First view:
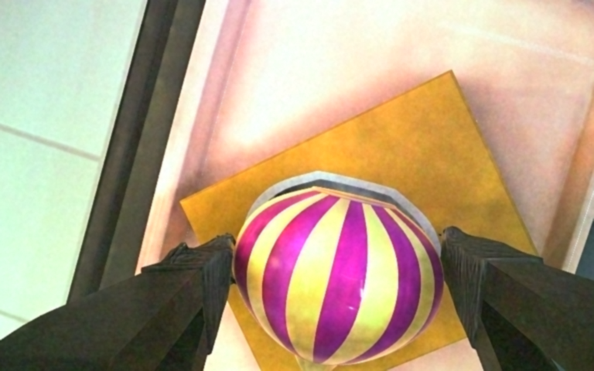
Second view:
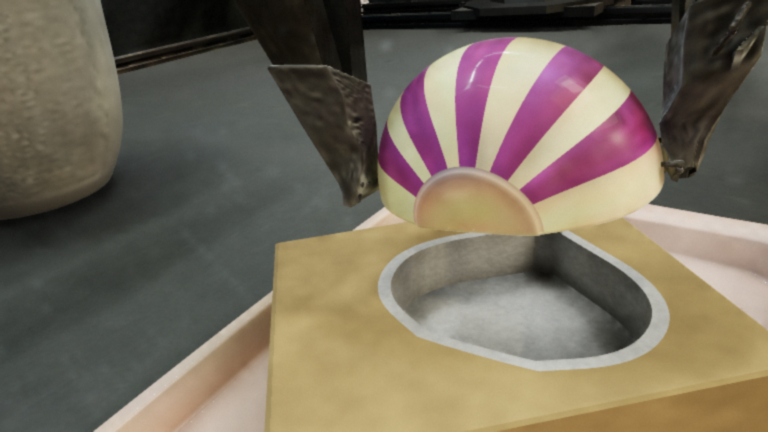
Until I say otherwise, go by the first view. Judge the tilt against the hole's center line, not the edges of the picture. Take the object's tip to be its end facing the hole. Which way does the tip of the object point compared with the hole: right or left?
Left
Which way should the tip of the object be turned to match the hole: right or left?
Right
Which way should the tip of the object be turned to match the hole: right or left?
Right
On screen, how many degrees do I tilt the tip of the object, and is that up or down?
2°, up
